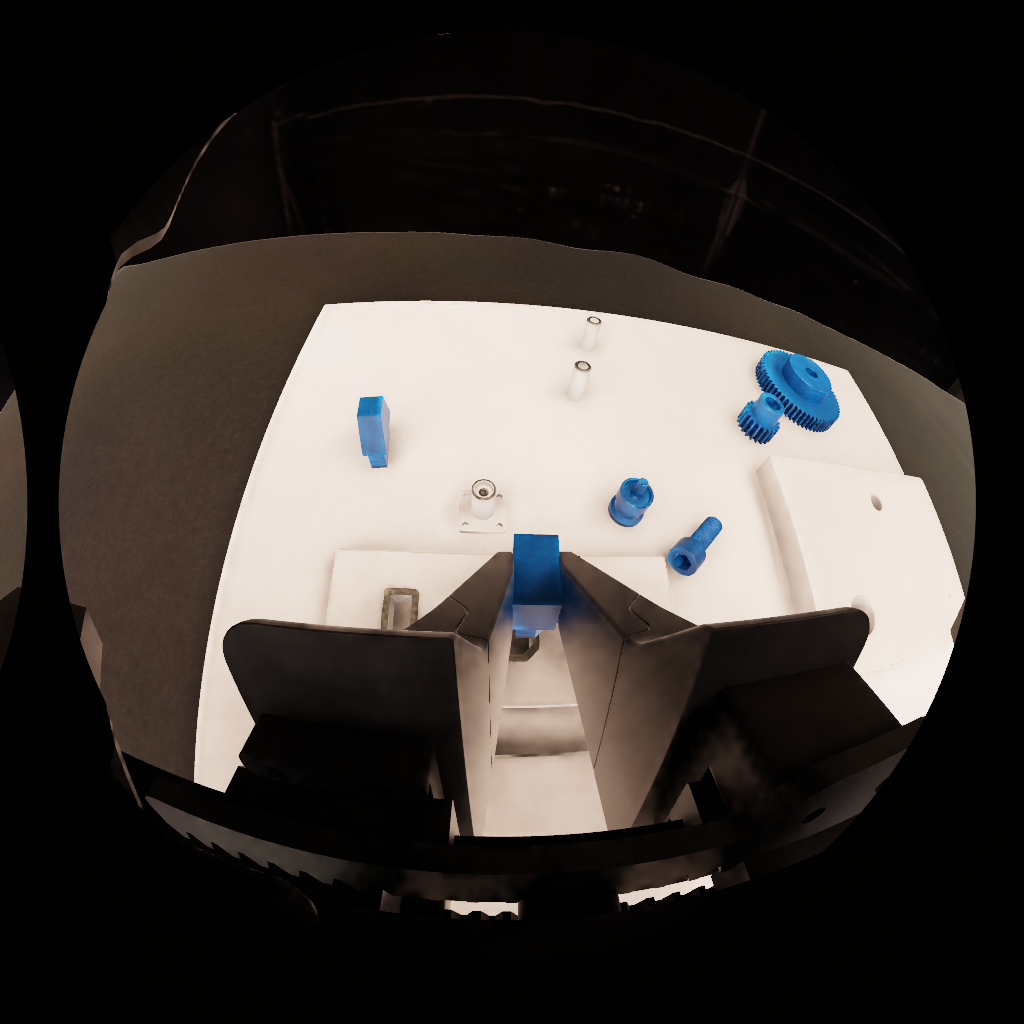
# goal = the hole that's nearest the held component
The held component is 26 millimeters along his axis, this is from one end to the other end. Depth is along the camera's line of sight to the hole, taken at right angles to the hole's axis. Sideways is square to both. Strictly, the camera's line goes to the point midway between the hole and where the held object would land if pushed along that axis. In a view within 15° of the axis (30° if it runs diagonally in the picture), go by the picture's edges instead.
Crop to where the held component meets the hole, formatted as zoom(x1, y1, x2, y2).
zoom(450, 550, 580, 680)
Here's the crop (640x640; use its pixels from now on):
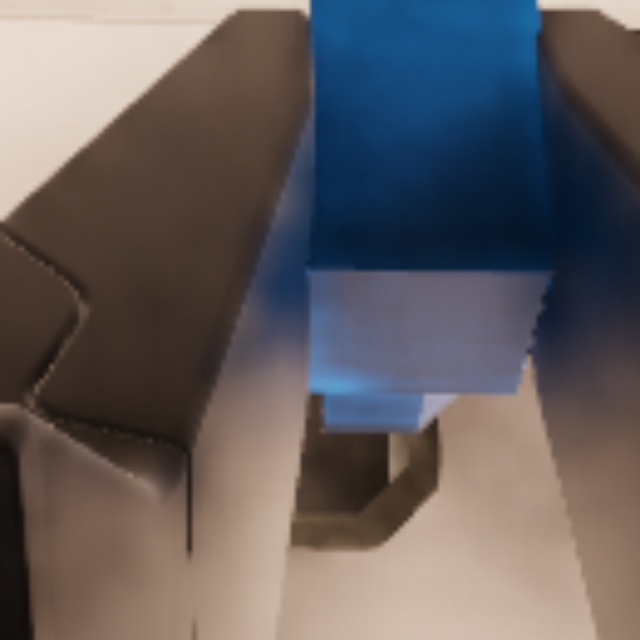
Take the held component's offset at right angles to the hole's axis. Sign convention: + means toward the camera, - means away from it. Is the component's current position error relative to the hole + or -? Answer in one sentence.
The error is -.
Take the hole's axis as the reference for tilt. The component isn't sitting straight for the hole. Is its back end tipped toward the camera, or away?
Away
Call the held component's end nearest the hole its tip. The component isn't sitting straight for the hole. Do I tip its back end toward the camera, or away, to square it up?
Toward
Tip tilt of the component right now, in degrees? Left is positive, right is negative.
-8°
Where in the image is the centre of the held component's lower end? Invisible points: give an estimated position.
(397, 302)
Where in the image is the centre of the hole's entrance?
(330, 374)
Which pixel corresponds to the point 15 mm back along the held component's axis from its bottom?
(412, 186)
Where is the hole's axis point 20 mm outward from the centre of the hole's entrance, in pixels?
(366, 288)
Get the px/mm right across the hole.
15.7
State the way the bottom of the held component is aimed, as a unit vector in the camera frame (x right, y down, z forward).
[-0.02, 0.63, 0.78]
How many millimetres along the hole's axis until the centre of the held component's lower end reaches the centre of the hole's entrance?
Unclear when looking along the axis: roughly 2 to 16 mm. A look from the side would settle it.
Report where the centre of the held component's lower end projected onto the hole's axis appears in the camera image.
(341, 348)
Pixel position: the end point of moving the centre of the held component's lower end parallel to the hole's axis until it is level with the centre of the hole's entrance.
(384, 329)
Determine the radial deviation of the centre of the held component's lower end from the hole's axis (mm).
4.6
